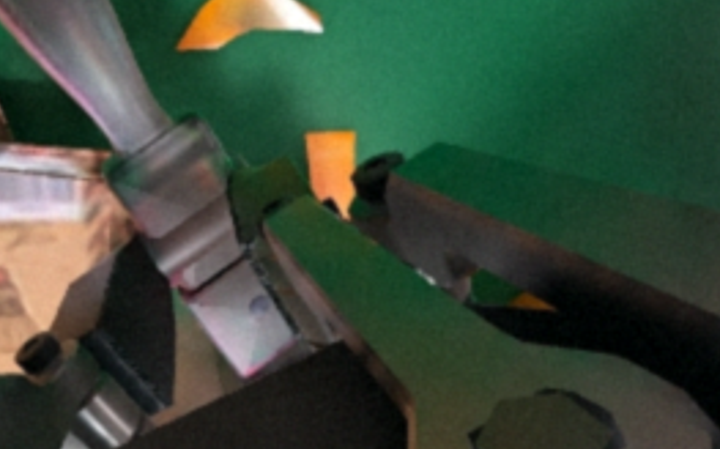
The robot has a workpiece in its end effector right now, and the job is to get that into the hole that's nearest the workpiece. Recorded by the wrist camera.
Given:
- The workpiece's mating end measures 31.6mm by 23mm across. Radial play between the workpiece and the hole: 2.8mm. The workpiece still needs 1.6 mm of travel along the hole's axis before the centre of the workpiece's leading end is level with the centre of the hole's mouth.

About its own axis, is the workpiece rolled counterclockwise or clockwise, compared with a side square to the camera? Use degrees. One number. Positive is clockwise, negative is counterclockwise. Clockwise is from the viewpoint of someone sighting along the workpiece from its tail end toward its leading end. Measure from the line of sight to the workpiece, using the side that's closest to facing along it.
-3
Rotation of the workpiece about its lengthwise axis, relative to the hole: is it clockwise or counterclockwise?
counterclockwise
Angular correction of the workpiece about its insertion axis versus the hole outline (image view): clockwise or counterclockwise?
clockwise
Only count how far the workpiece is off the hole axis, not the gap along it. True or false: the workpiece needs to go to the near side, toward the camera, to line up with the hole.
False
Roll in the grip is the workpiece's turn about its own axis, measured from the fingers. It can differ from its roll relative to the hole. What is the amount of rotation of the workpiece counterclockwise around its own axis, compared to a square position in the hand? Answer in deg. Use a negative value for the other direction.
+14
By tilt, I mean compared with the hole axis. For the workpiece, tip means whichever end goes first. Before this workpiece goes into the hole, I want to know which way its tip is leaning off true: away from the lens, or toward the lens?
Toward the lens
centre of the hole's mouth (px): (280,326)
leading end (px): (274,331)
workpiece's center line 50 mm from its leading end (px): (183,196)
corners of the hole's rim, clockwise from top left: (222,326), (320,272), (351,326), (235,386)
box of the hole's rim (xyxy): [222, 272, 351, 386]
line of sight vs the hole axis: 50°
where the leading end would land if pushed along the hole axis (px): (276,334)
